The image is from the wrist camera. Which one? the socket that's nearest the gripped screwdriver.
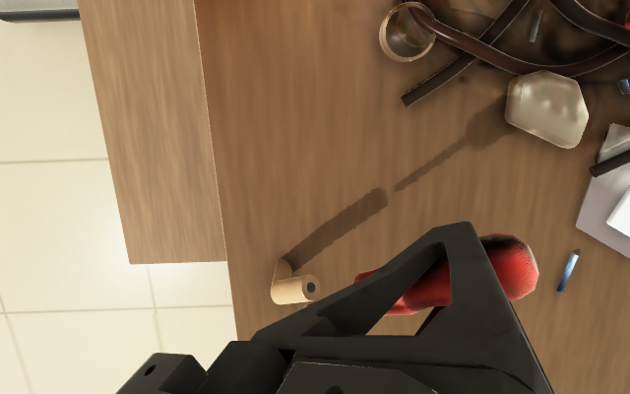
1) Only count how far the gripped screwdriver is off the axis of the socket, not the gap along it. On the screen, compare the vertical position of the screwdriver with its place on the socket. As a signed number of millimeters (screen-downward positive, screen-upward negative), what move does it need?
-9.9 mm
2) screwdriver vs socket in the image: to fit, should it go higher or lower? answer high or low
high
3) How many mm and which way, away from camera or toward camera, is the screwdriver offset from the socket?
8.6 mm toward the camera.
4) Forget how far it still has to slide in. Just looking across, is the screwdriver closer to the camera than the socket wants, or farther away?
closer
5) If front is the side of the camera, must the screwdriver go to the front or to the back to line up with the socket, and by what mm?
To the back, 8.6 mm.
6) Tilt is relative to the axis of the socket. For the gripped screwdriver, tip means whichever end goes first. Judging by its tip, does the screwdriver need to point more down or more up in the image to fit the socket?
up
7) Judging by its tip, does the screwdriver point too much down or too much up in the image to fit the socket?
down
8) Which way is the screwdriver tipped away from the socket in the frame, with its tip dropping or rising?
dropping
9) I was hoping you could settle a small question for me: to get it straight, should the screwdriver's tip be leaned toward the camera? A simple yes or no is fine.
No
